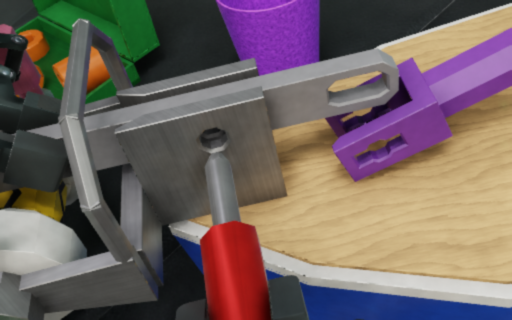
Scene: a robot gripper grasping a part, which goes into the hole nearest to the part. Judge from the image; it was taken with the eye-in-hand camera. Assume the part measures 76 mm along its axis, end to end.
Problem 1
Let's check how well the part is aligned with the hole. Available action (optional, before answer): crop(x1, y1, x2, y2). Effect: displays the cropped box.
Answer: crop(160, 100, 310, 250)
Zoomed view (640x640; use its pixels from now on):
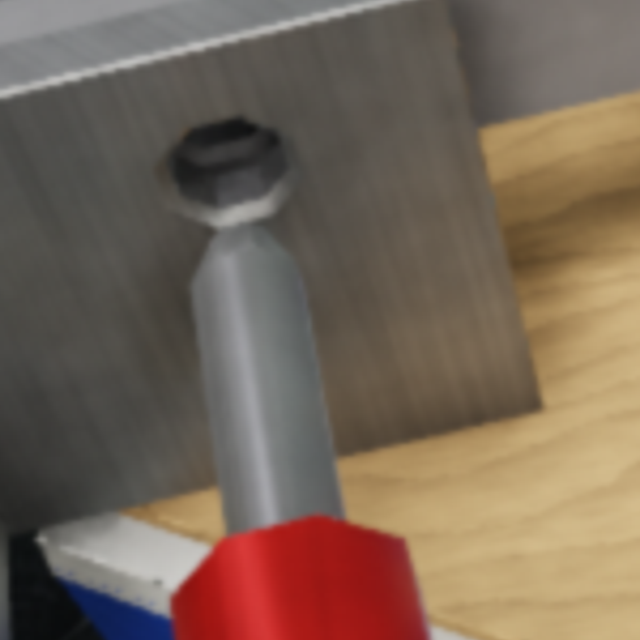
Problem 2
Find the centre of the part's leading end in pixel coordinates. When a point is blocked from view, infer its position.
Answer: [239, 240]
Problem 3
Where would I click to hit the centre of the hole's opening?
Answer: [229, 171]
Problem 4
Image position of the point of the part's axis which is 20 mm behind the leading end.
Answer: [272, 440]
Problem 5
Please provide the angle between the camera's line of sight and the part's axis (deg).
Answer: 46
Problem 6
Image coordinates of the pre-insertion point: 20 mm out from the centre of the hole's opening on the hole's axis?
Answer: [252, 357]
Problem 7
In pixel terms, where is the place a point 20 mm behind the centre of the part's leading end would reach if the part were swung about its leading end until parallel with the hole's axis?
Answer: [264, 440]
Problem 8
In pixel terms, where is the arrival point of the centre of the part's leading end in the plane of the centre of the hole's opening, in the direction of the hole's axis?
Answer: [229, 155]
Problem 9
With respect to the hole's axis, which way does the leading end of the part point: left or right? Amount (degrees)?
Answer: 2 degrees left
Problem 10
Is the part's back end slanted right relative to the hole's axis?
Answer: yes
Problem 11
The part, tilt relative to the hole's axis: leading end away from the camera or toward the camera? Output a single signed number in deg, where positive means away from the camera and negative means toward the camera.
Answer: -1
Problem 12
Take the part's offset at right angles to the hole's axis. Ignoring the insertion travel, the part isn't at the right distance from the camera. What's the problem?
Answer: It's too close to the camera.
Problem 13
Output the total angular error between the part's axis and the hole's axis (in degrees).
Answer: 2
